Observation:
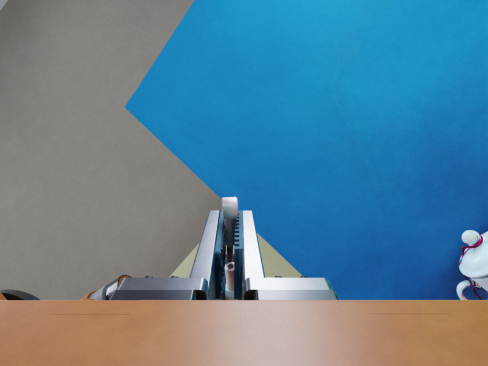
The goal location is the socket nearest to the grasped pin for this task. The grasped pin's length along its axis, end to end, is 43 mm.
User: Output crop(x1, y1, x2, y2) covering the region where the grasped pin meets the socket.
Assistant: crop(180, 210, 280, 310)
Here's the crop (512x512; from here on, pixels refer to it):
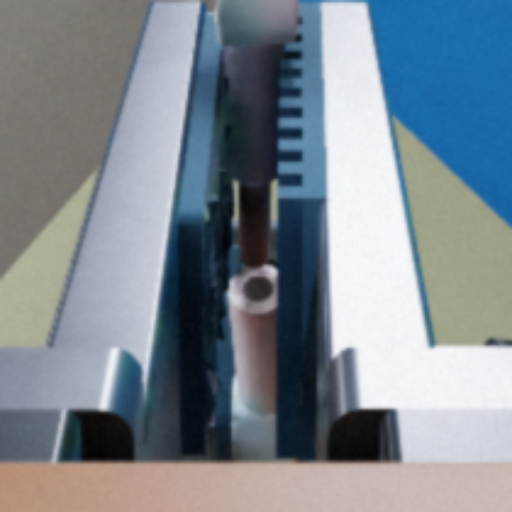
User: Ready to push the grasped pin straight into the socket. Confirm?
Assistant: Not yet. Shift the grasped pin 2 mm closer to the camera. Then slide it straight in.
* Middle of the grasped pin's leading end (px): (254, 258)
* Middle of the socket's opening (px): (258, 289)
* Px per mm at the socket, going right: 9.4
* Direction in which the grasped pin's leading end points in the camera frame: [-0.02, 0.80, 0.60]
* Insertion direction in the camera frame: [-0.03, 0.78, 0.63]
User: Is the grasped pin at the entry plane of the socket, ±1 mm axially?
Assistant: No
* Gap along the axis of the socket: 3 mm
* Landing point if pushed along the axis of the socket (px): (254, 275)
